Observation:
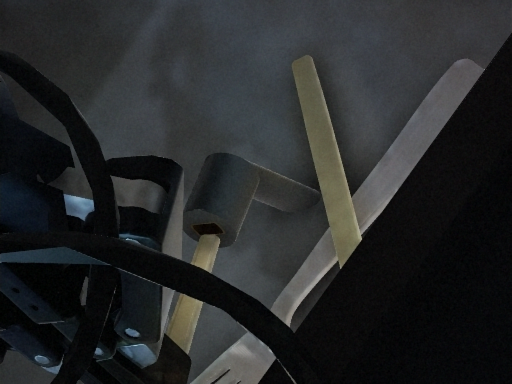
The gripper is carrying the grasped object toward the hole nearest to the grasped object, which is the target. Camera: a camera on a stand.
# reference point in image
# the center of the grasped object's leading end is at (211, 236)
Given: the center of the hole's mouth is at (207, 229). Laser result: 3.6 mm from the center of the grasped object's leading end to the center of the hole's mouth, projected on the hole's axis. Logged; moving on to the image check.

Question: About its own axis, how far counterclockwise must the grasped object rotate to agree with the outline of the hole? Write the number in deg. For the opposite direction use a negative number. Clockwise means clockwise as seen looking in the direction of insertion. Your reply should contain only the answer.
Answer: 16

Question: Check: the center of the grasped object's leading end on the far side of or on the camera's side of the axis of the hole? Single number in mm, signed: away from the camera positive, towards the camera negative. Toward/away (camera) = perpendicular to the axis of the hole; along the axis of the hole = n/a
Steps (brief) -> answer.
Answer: Leading end at (211, 236), hole at (207, 229)
Gap along the axis ≈ 3.6 mm
Pushed straight in, it lands at (214, 228)
Its miss has a component of 3.4 px towards the camera
Scale that way ≈ 1.56 px/mm
Offset = 3.4 / 1.56 = 2.2 mm
So: -2.2

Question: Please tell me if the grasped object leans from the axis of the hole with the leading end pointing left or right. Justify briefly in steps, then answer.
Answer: Leading end at (211, 236)
30 mm back along its center line: (187, 305)
If it were straight, that would be at (182, 306)
The difference has a component of 4.6 px right
At about 2.98 px/mm, that's 4.6 / 2.98 = 1.5 mm
Its tail end leans asin(1.5 / 30) = 3° that way, so its leading end points left
So: Left

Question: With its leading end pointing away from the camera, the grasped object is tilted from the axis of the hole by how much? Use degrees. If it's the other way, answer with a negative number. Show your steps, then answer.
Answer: If it were straight, the grasped object would be seen about 57° from end-on
It's seen about 54° from end-on
Its tail end leans 57 - 54 = 3° towards the camera, so its leading end points away from the camera
So: 3

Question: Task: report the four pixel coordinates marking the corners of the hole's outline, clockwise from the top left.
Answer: (191, 225), (216, 222), (224, 233), (199, 235)

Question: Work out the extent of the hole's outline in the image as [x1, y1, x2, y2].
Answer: [191, 222, 224, 235]

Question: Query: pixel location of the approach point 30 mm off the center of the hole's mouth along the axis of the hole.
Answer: (179, 298)

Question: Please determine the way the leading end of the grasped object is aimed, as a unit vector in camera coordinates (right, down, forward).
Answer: [0.25, -0.76, 0.61]

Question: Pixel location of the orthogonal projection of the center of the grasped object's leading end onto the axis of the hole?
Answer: (204, 237)
